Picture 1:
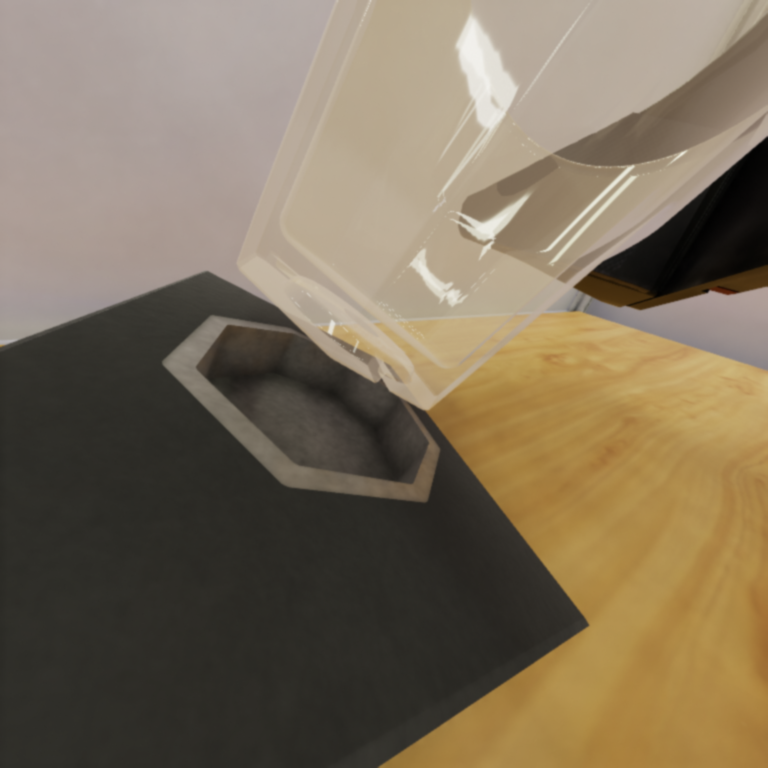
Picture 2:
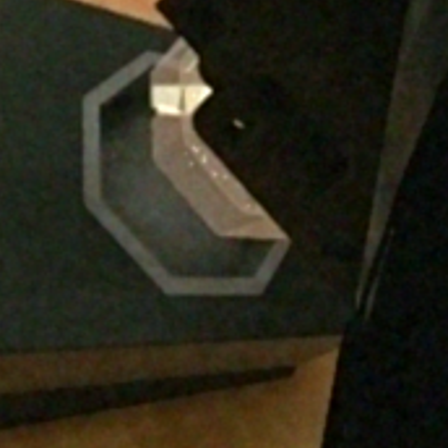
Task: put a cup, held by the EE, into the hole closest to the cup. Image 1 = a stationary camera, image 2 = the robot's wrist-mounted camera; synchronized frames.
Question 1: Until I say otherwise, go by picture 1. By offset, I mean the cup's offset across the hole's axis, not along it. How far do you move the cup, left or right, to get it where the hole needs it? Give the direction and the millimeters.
4.5 mm right
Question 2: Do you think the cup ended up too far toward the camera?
No
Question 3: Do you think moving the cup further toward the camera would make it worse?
No
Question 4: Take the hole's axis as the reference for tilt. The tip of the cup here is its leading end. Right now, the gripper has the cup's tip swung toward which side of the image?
Left
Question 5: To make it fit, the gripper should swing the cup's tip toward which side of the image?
Right
